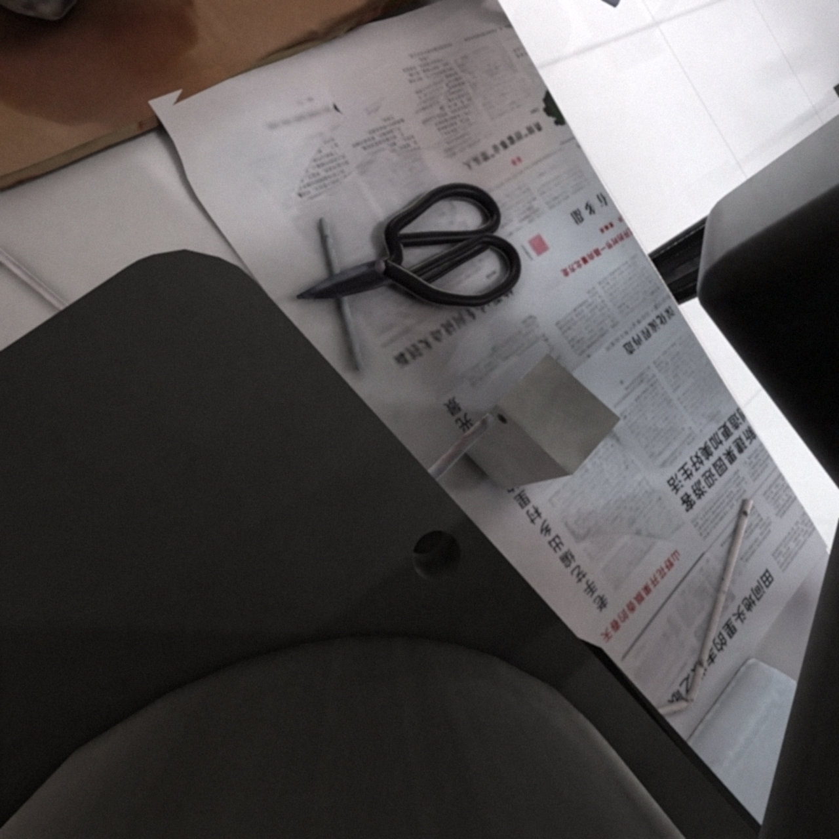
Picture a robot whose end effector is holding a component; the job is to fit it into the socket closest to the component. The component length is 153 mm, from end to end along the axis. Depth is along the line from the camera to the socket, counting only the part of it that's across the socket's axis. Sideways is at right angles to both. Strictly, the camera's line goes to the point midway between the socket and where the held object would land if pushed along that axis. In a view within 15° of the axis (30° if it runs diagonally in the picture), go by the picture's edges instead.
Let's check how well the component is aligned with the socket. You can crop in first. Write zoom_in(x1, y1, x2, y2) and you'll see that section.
zoom_in(450, 370, 550, 470)
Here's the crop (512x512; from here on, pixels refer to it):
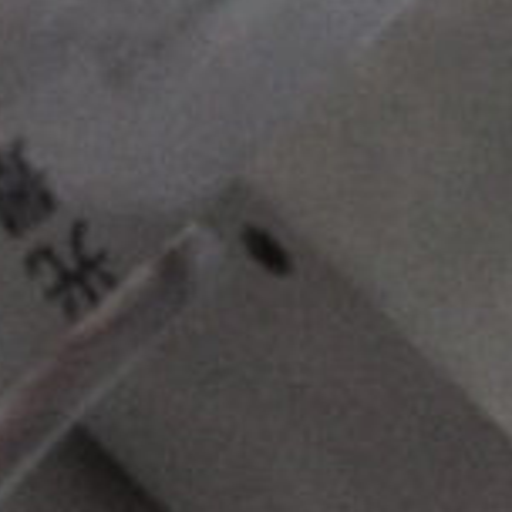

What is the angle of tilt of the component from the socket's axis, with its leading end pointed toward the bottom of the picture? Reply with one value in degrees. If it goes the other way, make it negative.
-0.3

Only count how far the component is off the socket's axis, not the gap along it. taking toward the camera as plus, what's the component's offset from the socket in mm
+5.9 mm

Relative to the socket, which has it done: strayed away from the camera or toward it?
toward

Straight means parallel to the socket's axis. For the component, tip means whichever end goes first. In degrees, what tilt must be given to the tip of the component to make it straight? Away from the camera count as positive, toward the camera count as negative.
+5.6°
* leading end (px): (212, 245)
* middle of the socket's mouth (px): (265, 250)
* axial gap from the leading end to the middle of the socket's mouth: 5.7 mm
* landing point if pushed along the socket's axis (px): (258, 200)
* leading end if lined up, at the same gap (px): (221, 294)
